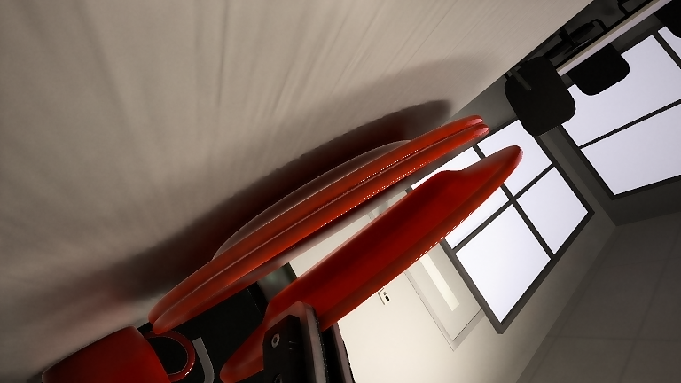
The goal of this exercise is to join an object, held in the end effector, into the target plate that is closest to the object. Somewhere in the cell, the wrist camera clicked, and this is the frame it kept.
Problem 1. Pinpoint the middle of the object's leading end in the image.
[355, 234]
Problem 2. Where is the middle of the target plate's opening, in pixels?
[333, 230]
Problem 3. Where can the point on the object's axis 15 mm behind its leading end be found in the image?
[366, 249]
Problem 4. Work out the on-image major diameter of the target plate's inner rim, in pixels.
368
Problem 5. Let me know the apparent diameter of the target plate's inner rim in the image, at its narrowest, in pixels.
12
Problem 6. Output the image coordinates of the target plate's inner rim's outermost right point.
[464, 150]
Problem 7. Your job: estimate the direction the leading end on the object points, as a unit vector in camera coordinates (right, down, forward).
[-0.60, -0.79, 0.13]
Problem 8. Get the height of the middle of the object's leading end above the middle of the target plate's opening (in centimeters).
1.2
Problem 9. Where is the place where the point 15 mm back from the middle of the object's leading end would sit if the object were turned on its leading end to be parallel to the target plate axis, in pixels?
[365, 250]
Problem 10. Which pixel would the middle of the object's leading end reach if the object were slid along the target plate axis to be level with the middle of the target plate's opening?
[348, 222]
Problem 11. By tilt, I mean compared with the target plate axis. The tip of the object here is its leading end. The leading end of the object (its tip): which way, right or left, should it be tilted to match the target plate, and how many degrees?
Right, 6°
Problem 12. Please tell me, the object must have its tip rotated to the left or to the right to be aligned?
To the right.
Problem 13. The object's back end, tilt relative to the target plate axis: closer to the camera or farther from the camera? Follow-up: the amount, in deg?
0°
